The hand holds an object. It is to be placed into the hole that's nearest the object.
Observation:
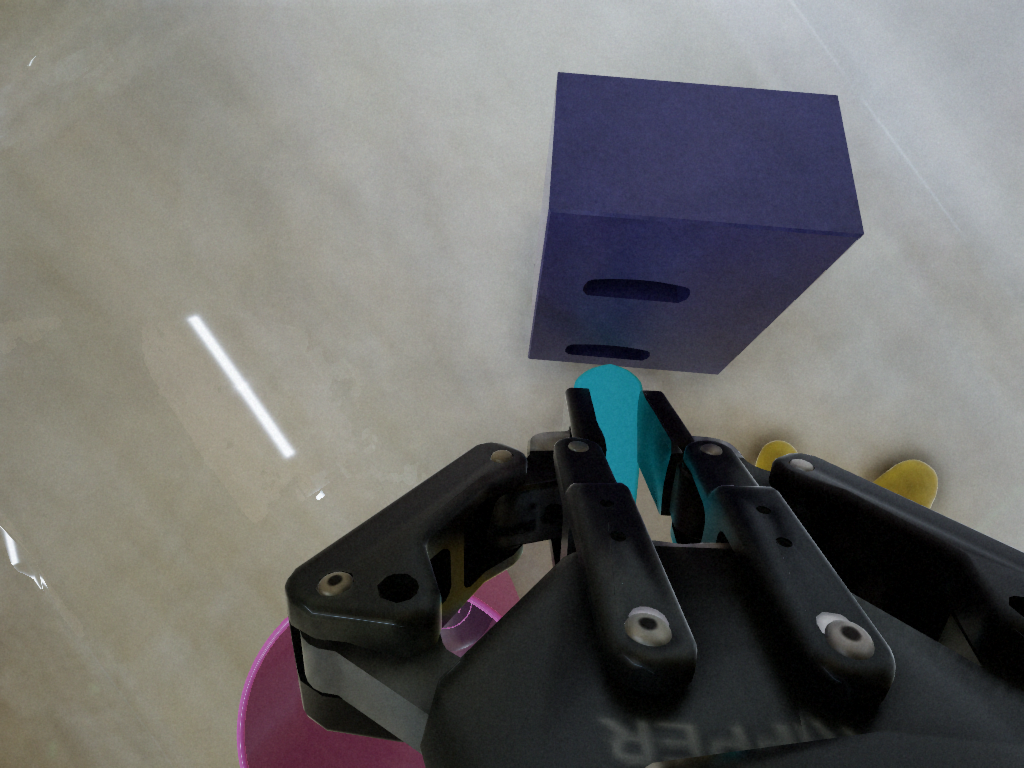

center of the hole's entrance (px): (607, 351)
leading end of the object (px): (608, 365)
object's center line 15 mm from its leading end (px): (608, 411)
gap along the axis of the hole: 3.1 mm
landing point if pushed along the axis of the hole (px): (608, 356)
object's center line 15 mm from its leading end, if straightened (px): (608, 409)
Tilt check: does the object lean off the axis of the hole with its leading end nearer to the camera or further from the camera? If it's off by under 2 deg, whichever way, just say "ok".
nearer
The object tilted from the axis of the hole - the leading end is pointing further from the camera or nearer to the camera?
nearer
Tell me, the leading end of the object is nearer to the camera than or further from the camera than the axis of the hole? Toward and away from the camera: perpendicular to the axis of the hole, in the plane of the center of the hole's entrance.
further
